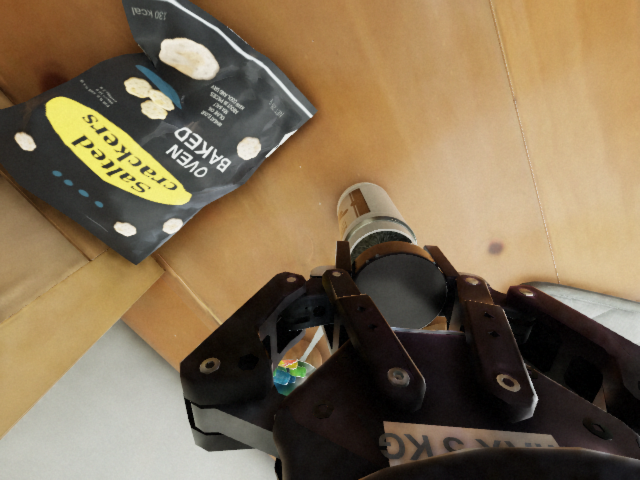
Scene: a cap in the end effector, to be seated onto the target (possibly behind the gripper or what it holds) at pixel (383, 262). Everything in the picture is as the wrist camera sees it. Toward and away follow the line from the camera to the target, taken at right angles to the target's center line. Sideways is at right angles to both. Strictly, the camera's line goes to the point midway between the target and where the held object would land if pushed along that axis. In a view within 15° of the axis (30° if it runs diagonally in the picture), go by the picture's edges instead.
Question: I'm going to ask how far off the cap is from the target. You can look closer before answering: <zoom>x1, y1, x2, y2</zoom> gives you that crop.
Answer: <zoom>300, 160, 470, 330</zoom>
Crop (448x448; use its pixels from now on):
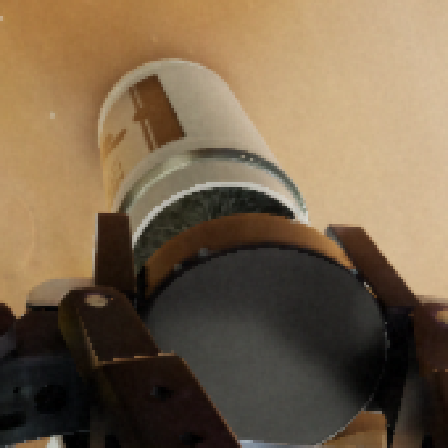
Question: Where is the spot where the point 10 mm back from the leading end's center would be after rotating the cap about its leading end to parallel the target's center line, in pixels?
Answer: (254, 355)
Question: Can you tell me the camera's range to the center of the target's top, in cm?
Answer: 16.4 cm
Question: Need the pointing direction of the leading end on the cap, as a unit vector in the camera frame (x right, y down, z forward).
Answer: [0.04, -0.39, 0.92]
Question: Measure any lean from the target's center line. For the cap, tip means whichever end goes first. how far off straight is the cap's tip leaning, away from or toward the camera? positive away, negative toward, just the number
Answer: +3°
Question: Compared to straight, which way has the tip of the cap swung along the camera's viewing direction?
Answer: Away from the camera
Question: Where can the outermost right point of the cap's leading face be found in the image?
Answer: (361, 284)
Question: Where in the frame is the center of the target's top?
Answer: (220, 269)
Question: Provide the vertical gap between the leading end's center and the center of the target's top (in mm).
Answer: 18.9
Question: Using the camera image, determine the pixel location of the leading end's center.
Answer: (242, 323)
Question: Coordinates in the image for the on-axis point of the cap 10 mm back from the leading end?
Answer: (253, 353)
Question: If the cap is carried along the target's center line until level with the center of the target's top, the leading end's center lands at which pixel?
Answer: (223, 271)
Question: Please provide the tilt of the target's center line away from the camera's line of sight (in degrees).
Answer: 32
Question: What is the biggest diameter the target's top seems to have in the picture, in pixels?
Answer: 197
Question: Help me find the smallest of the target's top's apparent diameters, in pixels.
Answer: 165
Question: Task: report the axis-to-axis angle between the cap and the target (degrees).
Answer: 3
